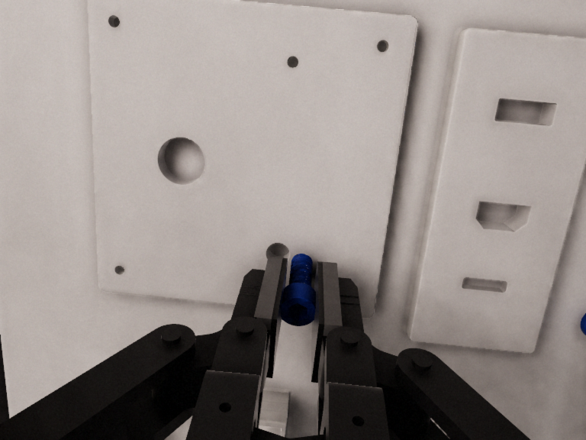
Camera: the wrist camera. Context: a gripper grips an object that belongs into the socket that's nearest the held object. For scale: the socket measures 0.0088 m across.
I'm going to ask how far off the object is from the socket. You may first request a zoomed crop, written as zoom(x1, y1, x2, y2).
zoom(250, 210, 360, 320)
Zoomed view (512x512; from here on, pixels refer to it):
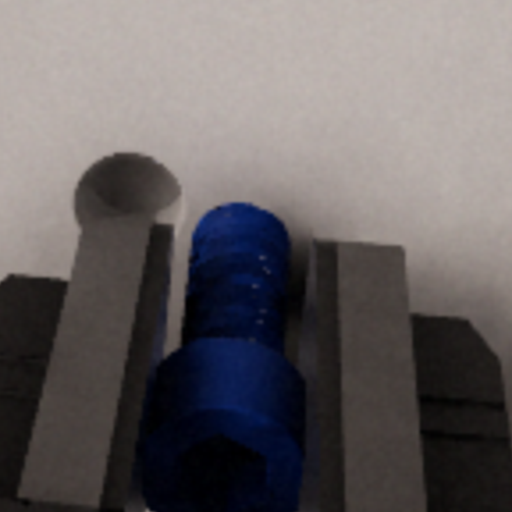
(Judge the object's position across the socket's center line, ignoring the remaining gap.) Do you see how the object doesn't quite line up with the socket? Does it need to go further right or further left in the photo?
It needs to go further left.
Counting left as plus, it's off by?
-9.5 mm
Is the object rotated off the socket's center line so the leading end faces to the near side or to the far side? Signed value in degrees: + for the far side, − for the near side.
-14
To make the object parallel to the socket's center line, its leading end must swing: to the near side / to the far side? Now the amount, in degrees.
14 degrees to the far side
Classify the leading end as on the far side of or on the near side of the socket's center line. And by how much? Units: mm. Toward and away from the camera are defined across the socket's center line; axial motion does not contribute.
0.8 mm to the far side
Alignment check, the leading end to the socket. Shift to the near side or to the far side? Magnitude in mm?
0.8 mm to the near side
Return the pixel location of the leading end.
[241, 239]
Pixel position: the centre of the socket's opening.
[129, 205]
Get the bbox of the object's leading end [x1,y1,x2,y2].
[191, 198, 291, 278]
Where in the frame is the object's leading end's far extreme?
[234, 278]
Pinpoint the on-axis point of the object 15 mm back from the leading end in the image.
[231, 357]
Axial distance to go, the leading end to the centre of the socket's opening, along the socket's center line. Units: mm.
1.5 mm
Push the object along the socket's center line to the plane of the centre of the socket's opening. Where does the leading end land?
[242, 232]
